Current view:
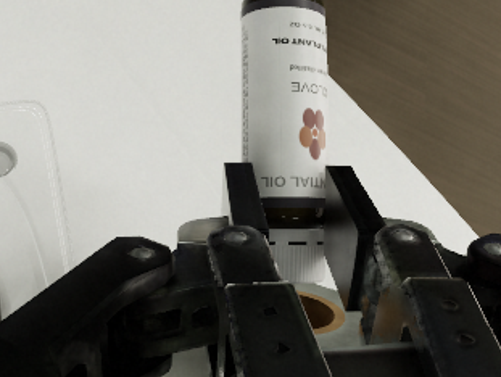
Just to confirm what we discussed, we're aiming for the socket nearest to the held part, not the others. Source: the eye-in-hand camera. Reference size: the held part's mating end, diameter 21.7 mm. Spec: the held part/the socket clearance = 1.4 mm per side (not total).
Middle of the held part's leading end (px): x=284, y=281
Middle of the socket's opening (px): x=291, y=310
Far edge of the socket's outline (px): x=293, y=293
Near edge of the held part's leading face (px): x=282, y=284
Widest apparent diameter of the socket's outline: 88 px
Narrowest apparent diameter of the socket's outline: 35 px
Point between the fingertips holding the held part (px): x=285, y=198
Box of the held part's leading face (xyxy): [244, 279, 324, 284]
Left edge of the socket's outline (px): x=247, y=303
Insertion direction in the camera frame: [-0.09, 0.98, 0.19]
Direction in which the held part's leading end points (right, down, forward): [-0.01, 0.99, -0.14]
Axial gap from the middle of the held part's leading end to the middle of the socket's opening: 10.1 mm
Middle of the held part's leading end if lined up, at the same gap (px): x=296, y=276
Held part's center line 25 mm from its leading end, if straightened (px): x=297, y=191
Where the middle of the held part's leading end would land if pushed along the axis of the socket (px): x=279, y=315

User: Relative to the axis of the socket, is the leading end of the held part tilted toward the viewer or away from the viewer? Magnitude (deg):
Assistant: 18° toward

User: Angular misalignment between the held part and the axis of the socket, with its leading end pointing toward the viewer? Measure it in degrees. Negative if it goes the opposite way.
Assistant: 18

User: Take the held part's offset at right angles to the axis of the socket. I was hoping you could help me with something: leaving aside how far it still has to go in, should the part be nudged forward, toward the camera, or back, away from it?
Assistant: back

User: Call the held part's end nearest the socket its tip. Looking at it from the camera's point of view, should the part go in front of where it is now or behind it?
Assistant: behind

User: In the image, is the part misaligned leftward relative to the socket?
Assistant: Yes

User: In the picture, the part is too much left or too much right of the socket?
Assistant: Too much left

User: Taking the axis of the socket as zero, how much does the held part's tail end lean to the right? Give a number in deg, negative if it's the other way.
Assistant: -8

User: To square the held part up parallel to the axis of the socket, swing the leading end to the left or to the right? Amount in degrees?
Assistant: 8° left
